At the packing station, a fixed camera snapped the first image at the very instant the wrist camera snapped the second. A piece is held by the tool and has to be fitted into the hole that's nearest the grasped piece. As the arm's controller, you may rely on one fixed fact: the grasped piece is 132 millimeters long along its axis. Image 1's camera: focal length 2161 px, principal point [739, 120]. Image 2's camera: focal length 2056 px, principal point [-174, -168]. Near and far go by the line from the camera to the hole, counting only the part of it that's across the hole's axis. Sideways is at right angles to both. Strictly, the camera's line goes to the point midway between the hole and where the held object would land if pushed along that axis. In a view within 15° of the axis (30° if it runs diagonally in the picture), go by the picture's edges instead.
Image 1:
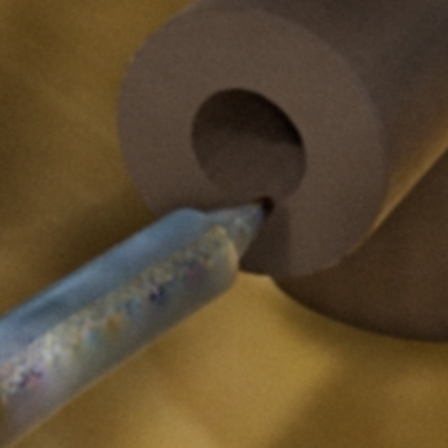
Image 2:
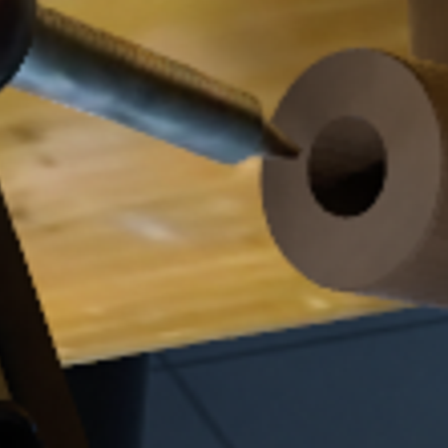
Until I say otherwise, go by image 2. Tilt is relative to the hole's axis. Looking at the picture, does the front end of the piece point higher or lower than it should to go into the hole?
lower

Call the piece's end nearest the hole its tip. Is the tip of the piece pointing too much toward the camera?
No

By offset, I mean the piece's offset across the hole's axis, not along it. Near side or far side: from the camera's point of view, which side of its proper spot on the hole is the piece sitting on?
Far side

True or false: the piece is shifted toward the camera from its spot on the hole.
False
